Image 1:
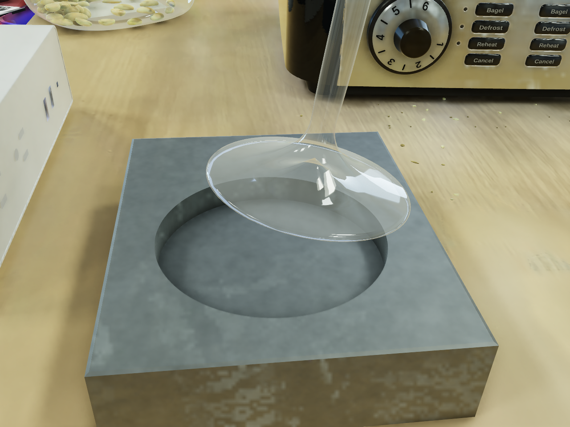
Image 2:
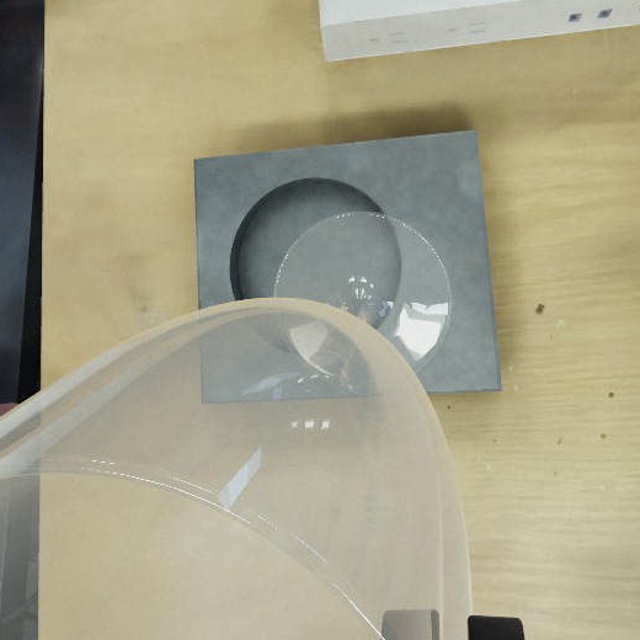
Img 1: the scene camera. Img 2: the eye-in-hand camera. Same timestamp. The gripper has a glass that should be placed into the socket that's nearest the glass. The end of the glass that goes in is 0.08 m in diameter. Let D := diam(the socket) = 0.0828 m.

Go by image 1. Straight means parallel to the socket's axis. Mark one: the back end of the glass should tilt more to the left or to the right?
left
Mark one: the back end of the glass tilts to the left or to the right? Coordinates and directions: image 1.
right
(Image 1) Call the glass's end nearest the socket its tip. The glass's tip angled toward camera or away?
toward
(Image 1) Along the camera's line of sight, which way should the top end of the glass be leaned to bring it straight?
Toward the camera
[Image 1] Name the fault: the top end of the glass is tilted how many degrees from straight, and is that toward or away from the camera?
4 degrees away from the camera
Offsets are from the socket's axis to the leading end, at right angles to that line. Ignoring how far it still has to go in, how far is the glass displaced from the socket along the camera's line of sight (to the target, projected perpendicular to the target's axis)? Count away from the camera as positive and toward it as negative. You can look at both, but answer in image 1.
+26 mm
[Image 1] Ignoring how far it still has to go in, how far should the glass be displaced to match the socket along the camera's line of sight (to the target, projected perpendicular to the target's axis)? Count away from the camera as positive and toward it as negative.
-26 mm
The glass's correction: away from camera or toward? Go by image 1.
Toward the camera.
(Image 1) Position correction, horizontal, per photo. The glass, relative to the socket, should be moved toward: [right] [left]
Left
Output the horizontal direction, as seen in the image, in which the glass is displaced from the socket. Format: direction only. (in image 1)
right
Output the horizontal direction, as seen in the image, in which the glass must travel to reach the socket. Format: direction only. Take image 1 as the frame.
left
